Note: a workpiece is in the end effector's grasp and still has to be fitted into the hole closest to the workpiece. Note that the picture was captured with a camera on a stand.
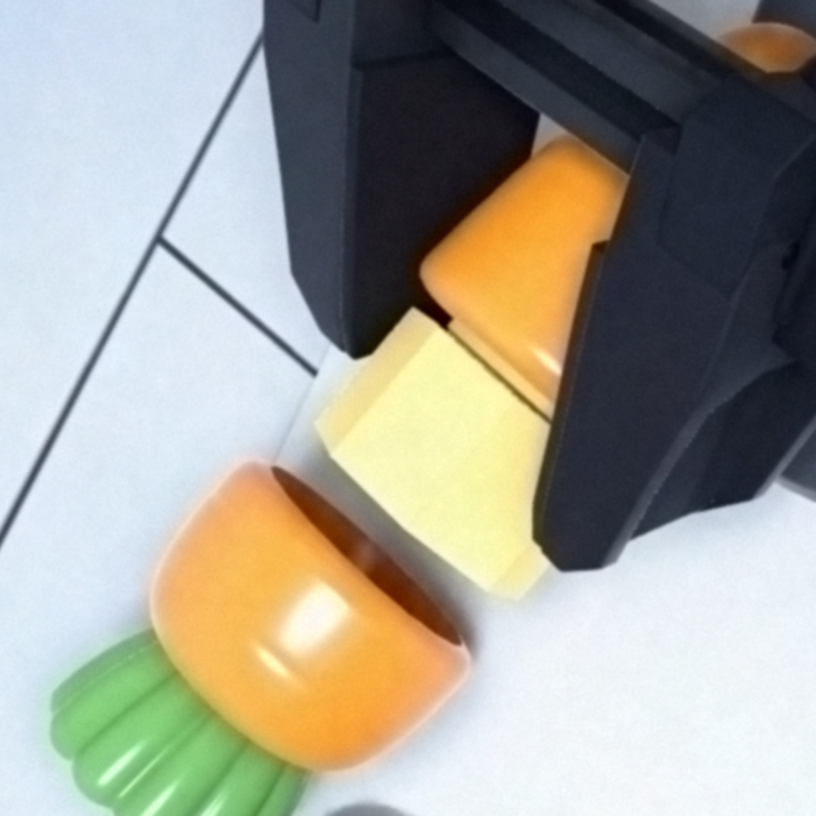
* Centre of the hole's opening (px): (368, 556)
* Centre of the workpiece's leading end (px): (417, 513)
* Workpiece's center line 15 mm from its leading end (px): (501, 416)
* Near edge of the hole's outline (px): (356, 569)
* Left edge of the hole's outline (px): (272, 465)
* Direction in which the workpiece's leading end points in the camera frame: [-0.66, 0.74, 0.14]
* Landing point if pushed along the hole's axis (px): (372, 560)
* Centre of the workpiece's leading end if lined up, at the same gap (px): (414, 509)
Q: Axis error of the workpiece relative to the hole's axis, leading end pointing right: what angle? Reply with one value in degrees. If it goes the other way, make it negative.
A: 3
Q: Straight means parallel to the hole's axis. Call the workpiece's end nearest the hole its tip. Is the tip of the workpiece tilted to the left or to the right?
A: The tip is tilted to the right.
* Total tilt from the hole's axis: 5 deg
